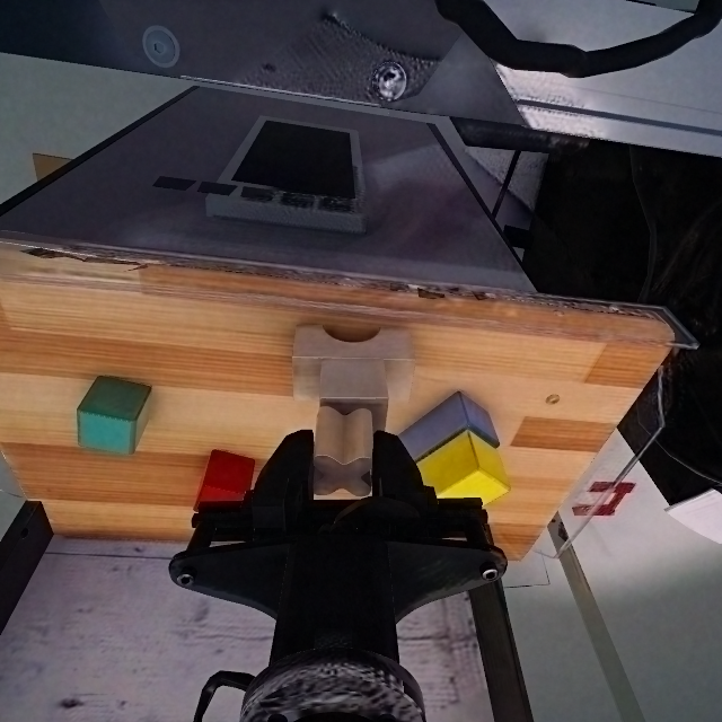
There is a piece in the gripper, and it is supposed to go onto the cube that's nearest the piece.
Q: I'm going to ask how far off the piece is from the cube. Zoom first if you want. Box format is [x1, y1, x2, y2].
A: [270, 350, 420, 500]
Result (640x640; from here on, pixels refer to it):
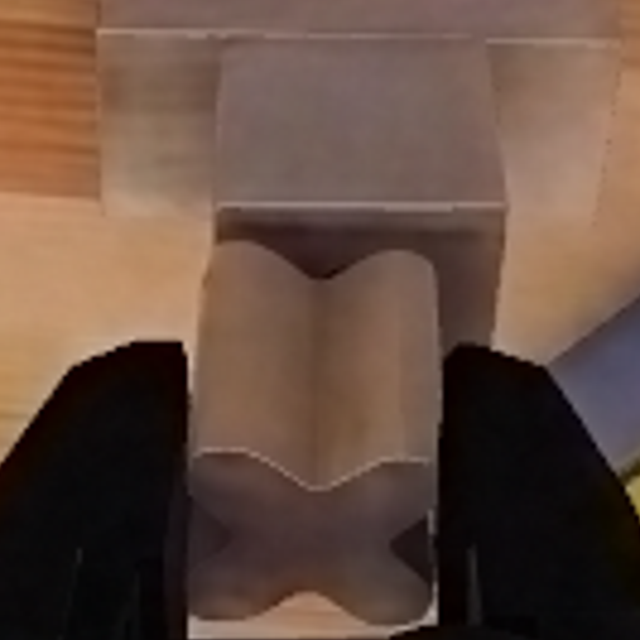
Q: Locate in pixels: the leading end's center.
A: (315, 330)
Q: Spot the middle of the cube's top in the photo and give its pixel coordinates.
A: (357, 308)
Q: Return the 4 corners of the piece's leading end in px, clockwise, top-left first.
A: (202, 237), (440, 248), (420, 416), (197, 407)
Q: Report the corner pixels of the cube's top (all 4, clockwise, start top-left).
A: (211, 204), (513, 208), (489, 403), (212, 401)
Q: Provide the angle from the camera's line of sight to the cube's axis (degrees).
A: 46°
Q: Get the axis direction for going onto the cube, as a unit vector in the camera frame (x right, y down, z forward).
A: [-0.04, -0.62, 0.78]
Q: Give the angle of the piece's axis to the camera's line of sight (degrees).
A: 44°
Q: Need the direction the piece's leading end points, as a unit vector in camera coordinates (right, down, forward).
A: [-0.02, -0.59, 0.81]
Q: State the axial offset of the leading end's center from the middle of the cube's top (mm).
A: 3.3 mm
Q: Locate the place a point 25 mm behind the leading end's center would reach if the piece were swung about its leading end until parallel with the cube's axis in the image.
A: (317, 525)
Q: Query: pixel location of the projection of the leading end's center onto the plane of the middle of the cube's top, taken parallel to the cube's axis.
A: (315, 307)
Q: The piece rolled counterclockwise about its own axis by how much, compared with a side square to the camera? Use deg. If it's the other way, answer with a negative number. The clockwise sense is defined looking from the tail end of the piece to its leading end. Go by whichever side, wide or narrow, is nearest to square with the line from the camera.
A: -2
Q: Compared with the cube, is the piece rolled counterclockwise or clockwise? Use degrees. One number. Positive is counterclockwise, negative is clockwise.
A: -1
